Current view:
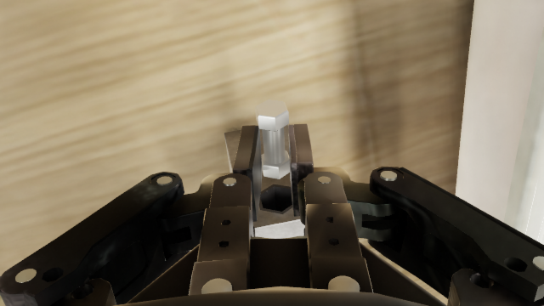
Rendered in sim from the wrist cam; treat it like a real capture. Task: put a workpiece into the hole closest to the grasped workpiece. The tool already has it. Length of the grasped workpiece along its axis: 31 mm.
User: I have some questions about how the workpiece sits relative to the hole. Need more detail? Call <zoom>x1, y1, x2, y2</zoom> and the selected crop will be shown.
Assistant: <zoom>160, 60, 350, 250</zoom>
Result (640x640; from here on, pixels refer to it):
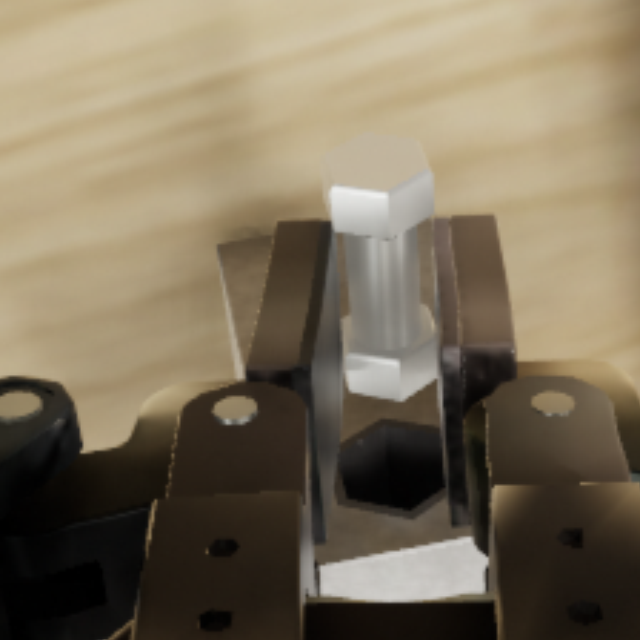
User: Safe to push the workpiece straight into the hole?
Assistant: No. Shift the workpiece 7 mm closer to the camera. Then guide it straight in.
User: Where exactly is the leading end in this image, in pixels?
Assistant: (390, 369)
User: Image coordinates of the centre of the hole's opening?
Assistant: (396, 466)
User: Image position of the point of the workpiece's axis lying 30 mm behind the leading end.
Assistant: (375, 169)
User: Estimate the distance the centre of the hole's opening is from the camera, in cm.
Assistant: 20.8 cm
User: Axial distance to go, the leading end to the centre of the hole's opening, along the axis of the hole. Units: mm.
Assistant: 10 mm
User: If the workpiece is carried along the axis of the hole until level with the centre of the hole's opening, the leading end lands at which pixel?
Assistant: (395, 430)
